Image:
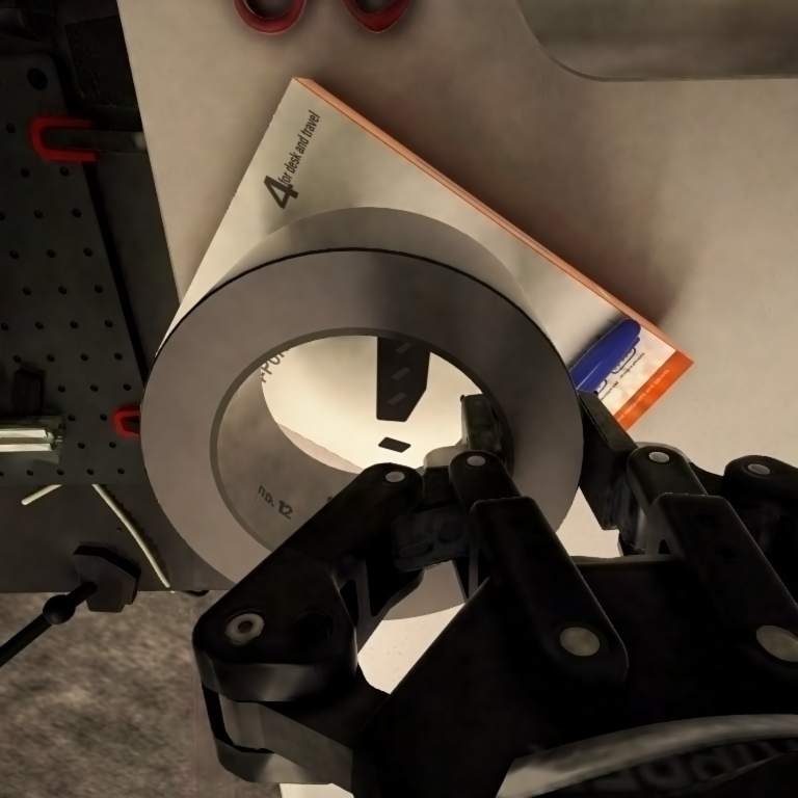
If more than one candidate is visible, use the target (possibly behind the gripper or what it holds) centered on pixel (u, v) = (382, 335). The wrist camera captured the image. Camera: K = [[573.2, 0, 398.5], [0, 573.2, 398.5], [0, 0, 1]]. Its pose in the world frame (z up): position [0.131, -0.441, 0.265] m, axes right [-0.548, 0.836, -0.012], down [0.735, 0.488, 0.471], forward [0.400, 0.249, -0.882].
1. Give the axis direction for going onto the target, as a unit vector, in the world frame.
[0.00, 0.00, -1.00]
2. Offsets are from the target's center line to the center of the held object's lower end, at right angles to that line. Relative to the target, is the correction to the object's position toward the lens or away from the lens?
Away from the lens
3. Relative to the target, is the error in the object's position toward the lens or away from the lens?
Toward the lens
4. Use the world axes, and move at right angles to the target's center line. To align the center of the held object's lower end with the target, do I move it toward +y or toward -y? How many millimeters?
2.1 mm +y
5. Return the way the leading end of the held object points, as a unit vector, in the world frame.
[-0.01, 0.00, -1.00]
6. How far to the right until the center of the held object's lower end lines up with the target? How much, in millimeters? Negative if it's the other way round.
1.7
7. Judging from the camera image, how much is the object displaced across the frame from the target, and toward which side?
1.7 mm toward the left
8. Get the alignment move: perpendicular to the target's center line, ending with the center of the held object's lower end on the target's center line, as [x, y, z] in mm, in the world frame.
[0.5, 2.1, 0.0]
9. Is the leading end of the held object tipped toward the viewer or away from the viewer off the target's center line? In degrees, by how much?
0°
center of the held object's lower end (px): [372, 383]
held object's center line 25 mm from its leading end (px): [368, 421]
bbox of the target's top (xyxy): [153, 75, 623, 514]
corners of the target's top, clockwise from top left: [292, 75], [623, 311], [444, 514], [153, 357]
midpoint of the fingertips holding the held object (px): [527, 425]
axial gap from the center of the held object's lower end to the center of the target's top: 48.7 mm
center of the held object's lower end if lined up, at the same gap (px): [377, 388]
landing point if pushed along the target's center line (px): [378, 331]
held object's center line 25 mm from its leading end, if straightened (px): [368, 420]
